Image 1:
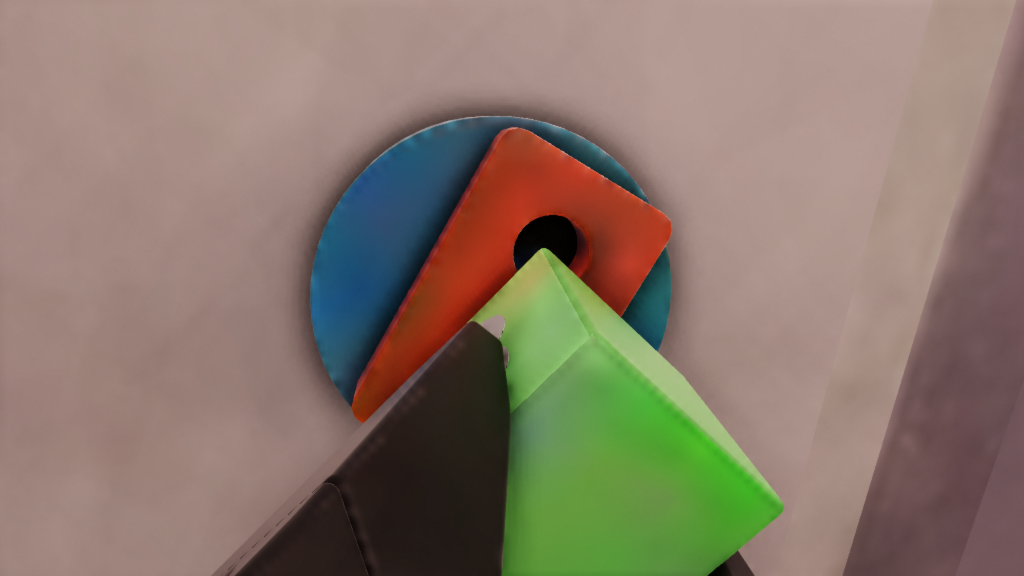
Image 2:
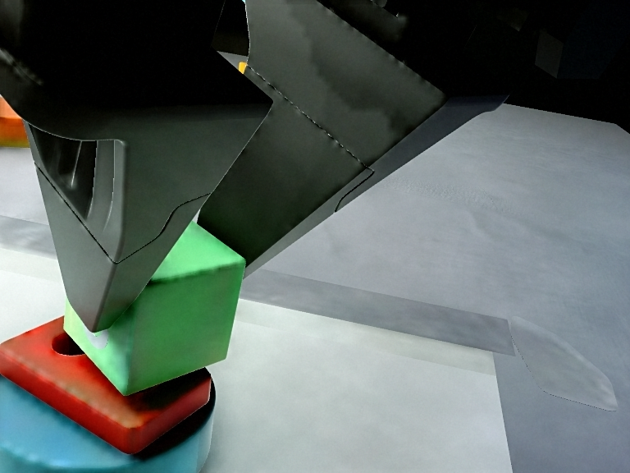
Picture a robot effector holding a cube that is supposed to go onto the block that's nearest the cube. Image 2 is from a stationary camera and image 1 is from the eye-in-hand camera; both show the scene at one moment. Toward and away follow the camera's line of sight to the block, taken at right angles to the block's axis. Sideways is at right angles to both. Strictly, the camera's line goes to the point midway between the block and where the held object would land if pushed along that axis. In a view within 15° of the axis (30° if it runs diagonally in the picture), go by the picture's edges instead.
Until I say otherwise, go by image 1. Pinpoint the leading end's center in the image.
[542, 385]

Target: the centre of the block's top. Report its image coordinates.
[512, 320]

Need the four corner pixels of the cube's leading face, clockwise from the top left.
[542, 243], [685, 377], [542, 508], [393, 394]

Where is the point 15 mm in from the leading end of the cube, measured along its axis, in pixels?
[563, 451]

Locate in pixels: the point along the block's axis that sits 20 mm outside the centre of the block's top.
[543, 382]

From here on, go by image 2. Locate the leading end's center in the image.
[145, 345]

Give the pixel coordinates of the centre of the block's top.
[105, 359]

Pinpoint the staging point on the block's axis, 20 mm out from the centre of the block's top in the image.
[108, 280]

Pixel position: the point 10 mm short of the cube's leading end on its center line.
[150, 309]

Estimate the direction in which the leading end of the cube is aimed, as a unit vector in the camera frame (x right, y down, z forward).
[-0.22, 0.88, 0.41]

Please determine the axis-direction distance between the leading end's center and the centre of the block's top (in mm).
2.8

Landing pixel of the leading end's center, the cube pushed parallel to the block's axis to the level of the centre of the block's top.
[145, 355]

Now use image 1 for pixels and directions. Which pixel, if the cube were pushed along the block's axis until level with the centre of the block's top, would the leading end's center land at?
[538, 377]

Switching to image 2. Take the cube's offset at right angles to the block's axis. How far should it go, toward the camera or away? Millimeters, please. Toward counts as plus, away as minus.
+1.4 mm

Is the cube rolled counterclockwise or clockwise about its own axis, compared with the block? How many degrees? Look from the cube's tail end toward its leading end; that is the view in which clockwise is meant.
13 degrees clockwise

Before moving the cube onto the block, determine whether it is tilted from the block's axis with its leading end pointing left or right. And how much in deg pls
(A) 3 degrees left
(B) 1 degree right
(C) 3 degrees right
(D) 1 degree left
A

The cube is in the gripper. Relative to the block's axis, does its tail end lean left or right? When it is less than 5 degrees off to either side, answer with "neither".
neither

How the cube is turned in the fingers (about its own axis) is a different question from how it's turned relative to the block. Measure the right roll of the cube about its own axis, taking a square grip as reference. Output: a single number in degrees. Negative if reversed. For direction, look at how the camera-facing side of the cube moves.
-2
